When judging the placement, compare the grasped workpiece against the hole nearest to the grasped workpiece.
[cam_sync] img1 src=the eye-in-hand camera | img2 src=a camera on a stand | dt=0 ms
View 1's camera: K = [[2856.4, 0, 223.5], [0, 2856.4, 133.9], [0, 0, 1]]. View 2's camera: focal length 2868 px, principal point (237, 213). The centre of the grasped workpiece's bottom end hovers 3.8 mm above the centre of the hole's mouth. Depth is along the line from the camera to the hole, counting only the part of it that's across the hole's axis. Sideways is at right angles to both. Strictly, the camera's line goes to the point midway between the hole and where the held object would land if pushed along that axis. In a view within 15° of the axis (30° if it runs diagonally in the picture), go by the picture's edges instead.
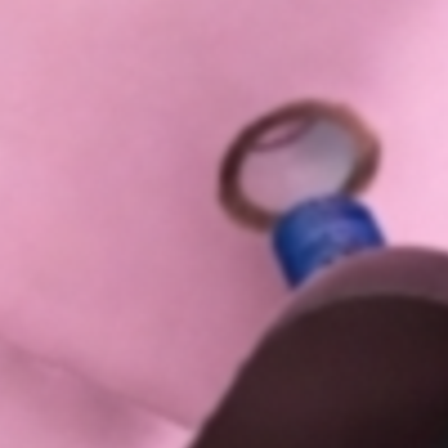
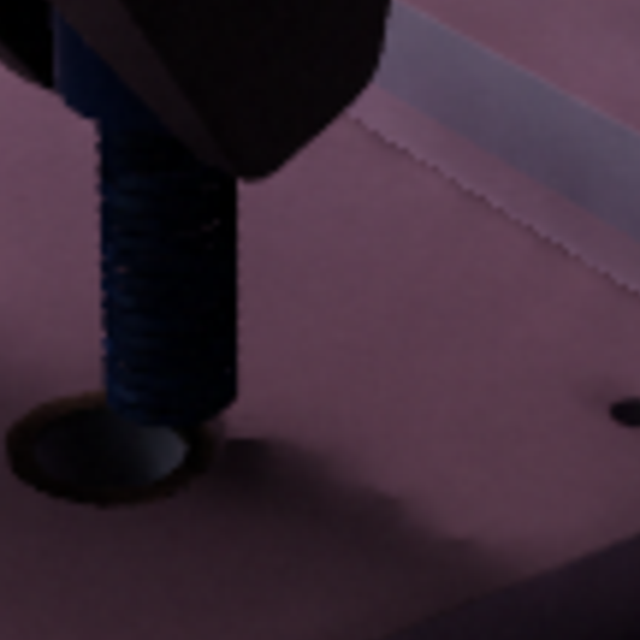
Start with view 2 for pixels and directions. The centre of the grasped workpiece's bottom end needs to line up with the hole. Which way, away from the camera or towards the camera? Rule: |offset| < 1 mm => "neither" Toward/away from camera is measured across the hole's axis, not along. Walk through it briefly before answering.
View 2: leading end at (171, 392), hole at (110, 446)
View 1: leading end at (323, 233), hole at (299, 169)
Let g be the gap along the axis, d the offset away from view 2's camera, and s the offset to the right in view 2
s ≈ 3.7 mm
In view 2 it looks 3.1 mm out along the axis: 0.85 g + 0.53 d - 0.01 s = 3.1
In view 1 it looks -0.4 mm across the axis (right is positive): 1.0 d - 0.05 s = -0.4
Solving: g = 3.8 mm, d = -0.2 mm
Final answer: neither
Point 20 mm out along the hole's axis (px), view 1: (376, 333)
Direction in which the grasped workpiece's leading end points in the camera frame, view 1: [-0.24, -0.57, 0.78]
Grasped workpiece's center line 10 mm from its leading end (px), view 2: (169, 244)
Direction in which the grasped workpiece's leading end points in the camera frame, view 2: [0.00, 0.88, 0.47]
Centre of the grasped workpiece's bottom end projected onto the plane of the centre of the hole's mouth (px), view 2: (171, 447)
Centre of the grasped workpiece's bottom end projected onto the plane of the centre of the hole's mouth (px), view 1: (309, 204)
